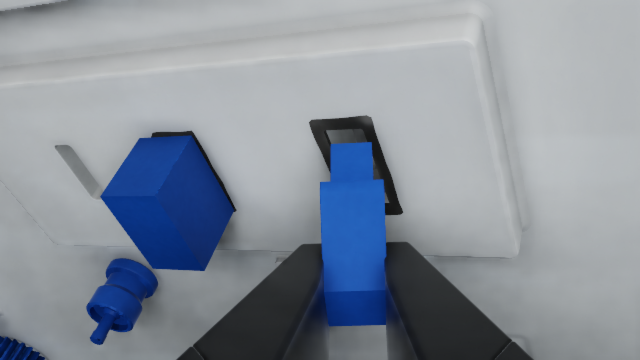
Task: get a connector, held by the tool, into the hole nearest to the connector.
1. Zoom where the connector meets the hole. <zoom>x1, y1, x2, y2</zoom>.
<zoom>220, 0, 540, 320</zoom>
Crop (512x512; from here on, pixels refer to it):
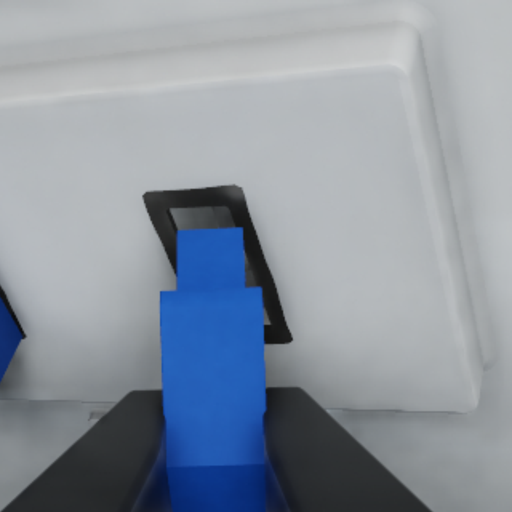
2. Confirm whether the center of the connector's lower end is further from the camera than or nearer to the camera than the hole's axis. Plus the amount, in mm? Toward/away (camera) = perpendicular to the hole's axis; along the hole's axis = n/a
Nearer, 2.7 mm
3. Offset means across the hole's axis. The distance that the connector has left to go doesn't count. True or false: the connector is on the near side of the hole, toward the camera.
True
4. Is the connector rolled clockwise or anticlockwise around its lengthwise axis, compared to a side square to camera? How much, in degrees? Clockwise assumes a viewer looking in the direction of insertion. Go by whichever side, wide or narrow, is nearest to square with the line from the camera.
Anticlockwise, 1.3°
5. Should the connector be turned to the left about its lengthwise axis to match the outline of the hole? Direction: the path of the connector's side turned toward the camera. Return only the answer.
Yes
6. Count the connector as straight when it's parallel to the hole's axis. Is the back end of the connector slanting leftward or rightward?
It slants rightward.
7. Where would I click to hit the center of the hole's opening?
(220, 271)
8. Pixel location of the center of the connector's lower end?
(213, 288)
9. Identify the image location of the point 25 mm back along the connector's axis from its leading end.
(218, 487)
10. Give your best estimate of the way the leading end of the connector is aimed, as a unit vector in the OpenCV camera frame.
[0.01, -0.74, 0.67]
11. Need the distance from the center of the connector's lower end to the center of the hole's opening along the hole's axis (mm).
5.2 mm
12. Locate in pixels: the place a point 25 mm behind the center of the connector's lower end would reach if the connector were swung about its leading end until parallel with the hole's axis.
(144, 477)
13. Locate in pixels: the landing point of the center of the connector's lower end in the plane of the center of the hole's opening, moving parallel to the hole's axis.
(225, 255)
